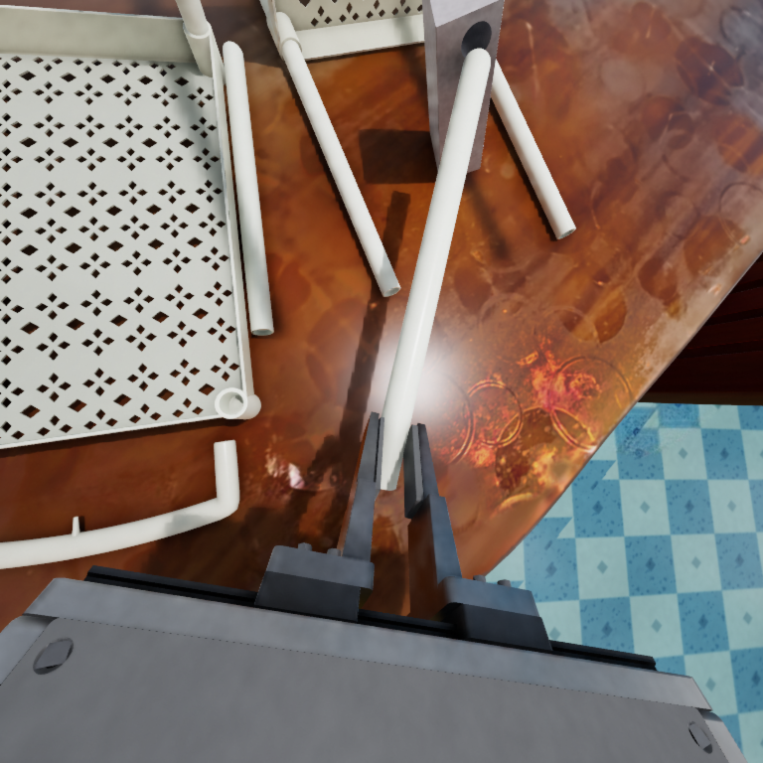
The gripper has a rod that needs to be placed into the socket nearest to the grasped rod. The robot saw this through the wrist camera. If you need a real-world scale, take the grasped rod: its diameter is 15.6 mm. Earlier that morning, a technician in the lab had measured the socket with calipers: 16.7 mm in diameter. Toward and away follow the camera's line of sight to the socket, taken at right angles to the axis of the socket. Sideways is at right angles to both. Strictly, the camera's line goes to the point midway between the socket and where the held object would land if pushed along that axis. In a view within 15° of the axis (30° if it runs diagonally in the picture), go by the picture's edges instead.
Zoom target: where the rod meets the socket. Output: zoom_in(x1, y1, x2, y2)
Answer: zoom_in(410, 0, 570, 160)
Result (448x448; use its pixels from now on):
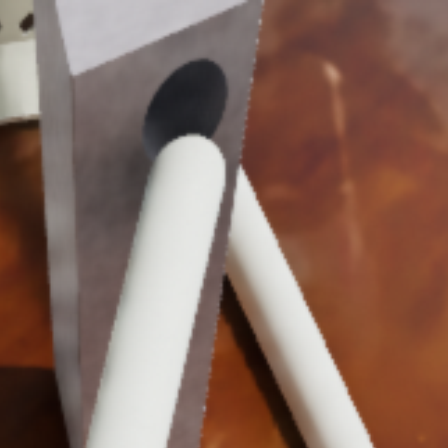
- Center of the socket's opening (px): (184, 115)
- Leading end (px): (186, 181)
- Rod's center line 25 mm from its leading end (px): (161, 288)
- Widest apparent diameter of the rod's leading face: 94 px
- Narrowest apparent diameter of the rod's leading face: 75 px
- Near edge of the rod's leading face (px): (178, 137)
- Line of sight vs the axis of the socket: 39 degrees
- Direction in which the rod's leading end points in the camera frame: [0.23, -0.97, 0.09]
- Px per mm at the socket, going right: 6.3
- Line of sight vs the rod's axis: 36 degrees
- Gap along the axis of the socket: 9.3 mm
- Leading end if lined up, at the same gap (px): (193, 154)
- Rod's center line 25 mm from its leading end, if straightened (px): (210, 285)
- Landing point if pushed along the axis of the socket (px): (177, 143)
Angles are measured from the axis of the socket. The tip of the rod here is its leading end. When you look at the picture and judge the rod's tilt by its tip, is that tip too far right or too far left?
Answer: The tip is too far right.
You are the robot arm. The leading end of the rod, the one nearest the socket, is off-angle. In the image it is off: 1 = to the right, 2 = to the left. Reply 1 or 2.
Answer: 1
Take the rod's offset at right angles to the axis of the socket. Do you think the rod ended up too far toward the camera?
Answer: No
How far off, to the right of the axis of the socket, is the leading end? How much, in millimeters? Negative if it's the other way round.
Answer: -2.4
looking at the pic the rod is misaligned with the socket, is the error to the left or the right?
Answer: to the left
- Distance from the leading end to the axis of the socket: 4.6 mm
